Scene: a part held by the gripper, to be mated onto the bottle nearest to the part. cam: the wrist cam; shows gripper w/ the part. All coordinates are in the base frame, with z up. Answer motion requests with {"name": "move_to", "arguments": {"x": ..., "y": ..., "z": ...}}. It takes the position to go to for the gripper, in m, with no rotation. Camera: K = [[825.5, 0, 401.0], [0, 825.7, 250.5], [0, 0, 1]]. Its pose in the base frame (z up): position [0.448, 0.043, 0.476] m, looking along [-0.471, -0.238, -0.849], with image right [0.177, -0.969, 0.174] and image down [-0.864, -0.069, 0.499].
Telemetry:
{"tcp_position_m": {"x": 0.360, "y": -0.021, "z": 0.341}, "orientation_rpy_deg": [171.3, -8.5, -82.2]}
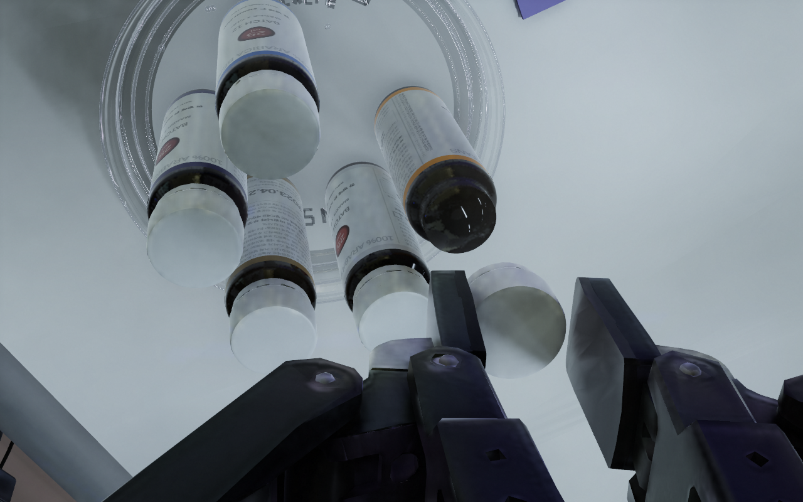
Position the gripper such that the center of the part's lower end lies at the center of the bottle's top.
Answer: {"name": "move_to", "arguments": {"x": 0.363, "y": -0.019, "z": 0.309}}
